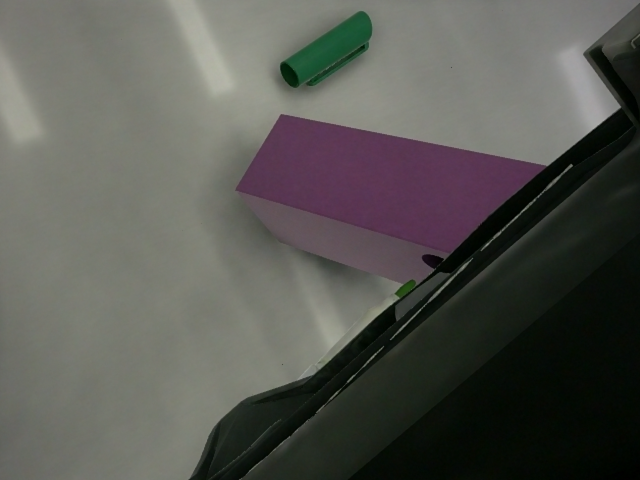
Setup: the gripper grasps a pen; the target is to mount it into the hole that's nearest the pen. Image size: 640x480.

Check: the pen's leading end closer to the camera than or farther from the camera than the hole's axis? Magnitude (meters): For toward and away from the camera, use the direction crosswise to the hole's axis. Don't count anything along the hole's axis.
farther, 0.004 m
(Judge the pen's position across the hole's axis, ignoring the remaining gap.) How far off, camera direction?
4 mm too far from the camera.
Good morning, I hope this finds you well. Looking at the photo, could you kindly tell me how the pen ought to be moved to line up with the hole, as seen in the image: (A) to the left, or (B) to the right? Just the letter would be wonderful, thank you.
B
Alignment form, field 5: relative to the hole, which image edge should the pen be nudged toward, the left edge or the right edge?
Right edge
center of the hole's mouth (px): (439, 264)
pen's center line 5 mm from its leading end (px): (402, 293)
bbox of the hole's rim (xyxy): [421, 254, 458, 274]
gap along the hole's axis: 0.006 m
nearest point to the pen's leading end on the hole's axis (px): (431, 282)
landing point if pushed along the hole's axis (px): (422, 262)
